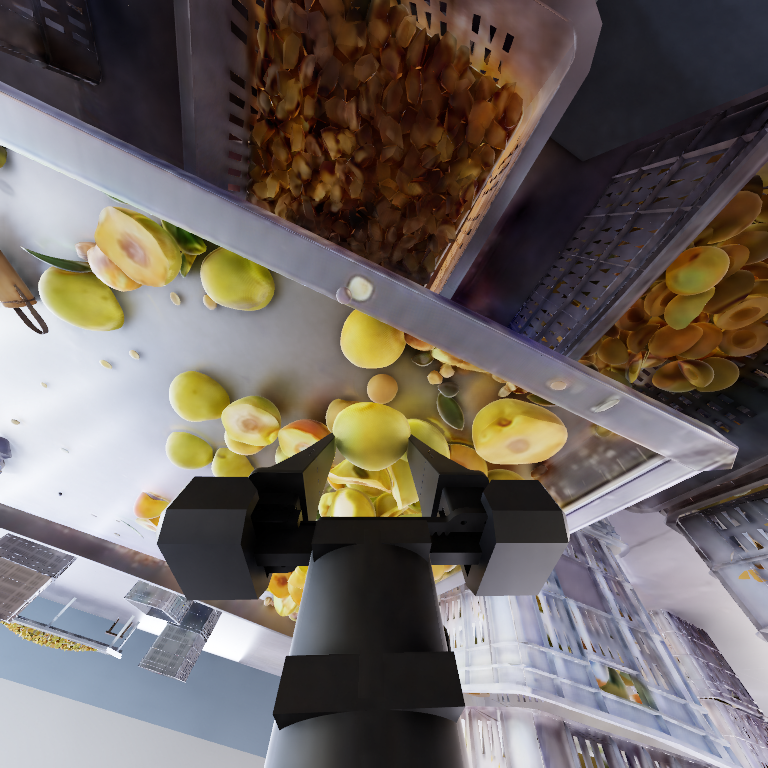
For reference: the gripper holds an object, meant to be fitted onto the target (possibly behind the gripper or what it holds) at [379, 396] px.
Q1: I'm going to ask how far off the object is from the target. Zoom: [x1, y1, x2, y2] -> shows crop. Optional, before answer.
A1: [290, 360, 400, 470]
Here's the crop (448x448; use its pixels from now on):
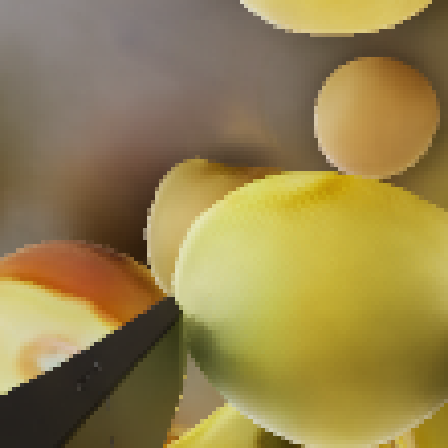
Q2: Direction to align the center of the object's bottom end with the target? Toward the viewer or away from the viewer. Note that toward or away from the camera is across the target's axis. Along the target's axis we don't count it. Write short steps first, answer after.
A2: Leading end at (331, 293), target at (366, 147)
Gap along the axis ≈ 41.7 mm
Pushed straight on, it lands at (368, 171)
Its miss has a component of 21.6 px away from the viewer
Scale that way ≈ 3.31 px/mm
Offset = 21.6 / 3.31 = 6.5 mm
=> toward
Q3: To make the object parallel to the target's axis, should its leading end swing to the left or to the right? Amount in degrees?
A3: 10 degrees right
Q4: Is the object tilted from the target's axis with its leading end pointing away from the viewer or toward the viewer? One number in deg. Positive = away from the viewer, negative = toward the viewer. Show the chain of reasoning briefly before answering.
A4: If it were straight, the object would be seen about 46° from end-on
It's seen about 37° from end-on
Its tail end leans 46 - 37 = 9° toward the viewer, so its leading end points away from the viewer
=> 9
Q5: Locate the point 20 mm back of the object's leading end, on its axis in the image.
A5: (330, 358)
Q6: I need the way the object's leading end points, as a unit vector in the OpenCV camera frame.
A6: [-0.04, -0.44, 0.90]
